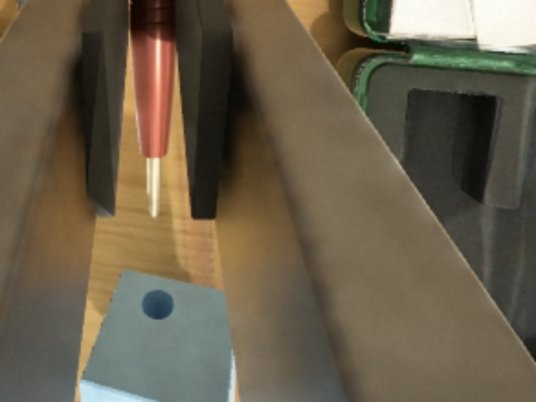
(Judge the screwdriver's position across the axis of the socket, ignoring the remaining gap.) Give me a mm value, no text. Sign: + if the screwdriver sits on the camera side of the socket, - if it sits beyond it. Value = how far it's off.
3
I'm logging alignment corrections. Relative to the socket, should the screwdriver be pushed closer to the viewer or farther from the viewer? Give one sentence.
It should be pushed farther from the viewer.
